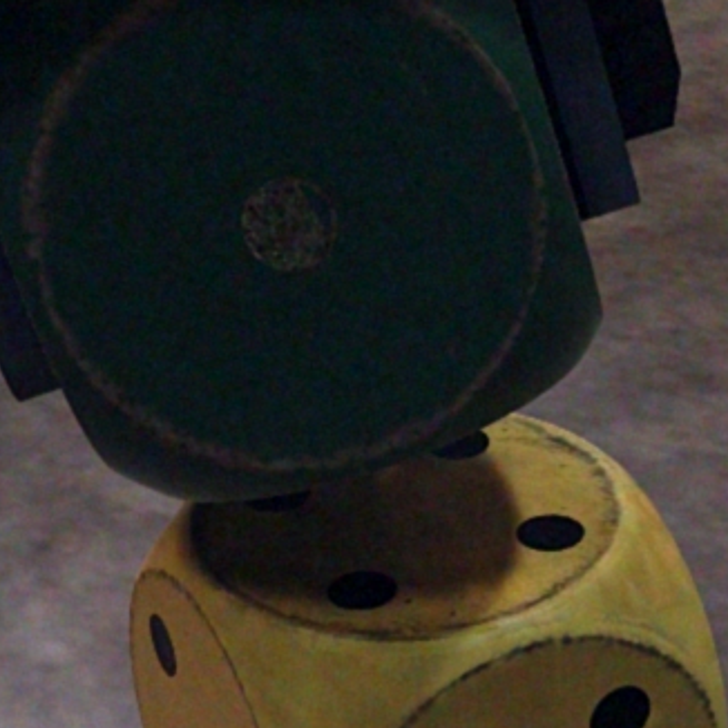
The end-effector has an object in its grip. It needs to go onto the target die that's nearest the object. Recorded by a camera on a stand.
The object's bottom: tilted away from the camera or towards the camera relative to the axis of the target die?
towards

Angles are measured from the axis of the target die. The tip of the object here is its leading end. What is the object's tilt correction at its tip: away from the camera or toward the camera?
The tip needs 13° away from the camera.

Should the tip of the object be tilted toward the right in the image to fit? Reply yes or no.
no

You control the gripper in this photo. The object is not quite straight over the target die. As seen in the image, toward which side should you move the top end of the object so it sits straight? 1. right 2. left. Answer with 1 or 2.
1

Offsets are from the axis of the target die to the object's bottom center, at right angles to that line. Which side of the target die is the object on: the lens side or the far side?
the lens side

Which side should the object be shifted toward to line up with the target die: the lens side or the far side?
the far side

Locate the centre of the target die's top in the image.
x=411, y=513

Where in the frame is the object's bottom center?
x=368, y=404

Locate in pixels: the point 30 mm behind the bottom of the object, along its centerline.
x=269, y=115

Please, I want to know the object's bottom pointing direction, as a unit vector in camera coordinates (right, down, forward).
[0.29, 0.88, 0.37]

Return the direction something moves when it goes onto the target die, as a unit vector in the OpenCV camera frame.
[0.02, 0.83, 0.56]

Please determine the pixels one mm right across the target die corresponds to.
9.8

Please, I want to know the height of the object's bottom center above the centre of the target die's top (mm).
14.2 mm

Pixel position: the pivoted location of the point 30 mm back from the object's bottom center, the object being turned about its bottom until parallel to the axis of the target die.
x=349, y=122

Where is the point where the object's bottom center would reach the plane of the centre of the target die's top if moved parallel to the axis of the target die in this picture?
x=377, y=525
